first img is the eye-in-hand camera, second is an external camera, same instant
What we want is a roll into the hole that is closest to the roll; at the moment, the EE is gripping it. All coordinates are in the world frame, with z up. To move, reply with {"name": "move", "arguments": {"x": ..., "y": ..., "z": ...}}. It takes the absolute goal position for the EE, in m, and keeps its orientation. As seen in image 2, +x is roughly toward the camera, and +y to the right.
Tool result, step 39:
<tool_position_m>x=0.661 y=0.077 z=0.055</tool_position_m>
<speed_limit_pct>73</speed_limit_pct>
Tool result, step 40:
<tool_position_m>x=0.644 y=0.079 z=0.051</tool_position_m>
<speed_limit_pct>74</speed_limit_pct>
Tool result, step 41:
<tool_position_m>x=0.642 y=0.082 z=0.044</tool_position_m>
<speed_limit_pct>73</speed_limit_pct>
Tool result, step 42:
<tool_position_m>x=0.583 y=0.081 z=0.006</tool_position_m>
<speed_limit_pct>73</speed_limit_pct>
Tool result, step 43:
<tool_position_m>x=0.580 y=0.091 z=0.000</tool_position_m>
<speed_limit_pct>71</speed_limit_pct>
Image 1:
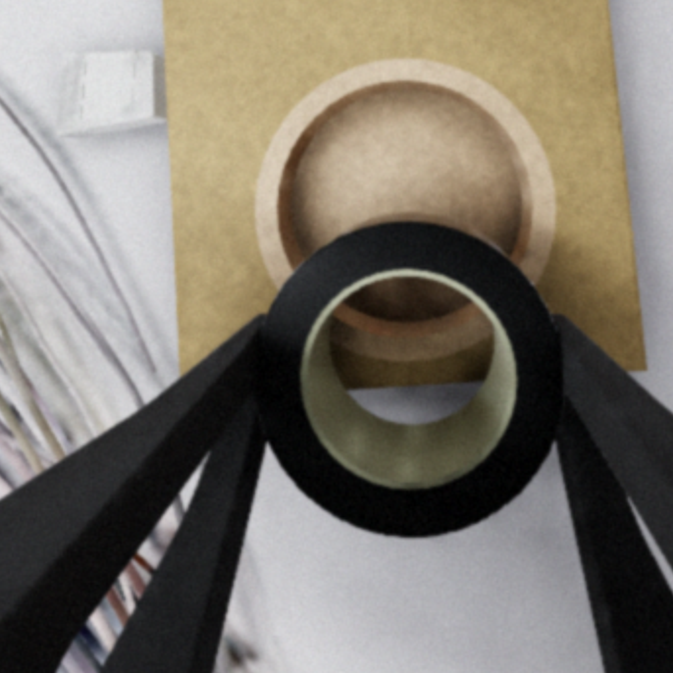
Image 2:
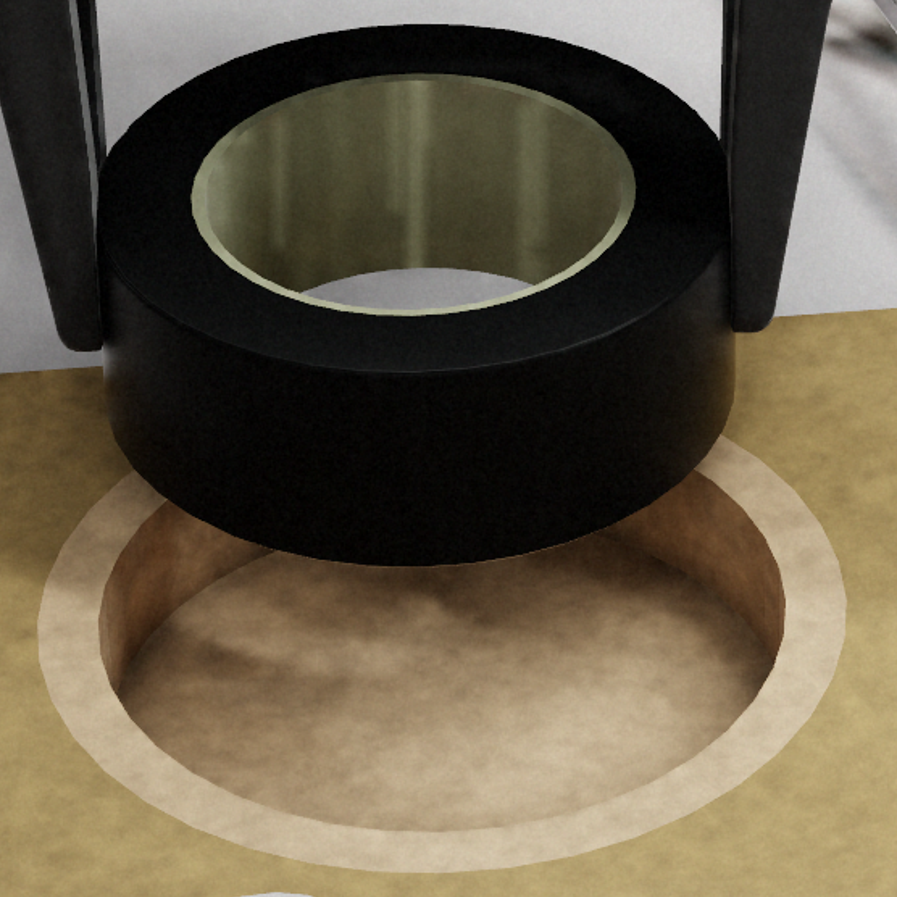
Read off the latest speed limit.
71%

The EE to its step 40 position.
{"name": "move", "arguments": {"x": 0.644, "y": 0.079, "z": 0.051}}

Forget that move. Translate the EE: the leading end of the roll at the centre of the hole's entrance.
{"name": "move", "arguments": {"x": 0.609, "y": 0.089, "z": -0.003}}
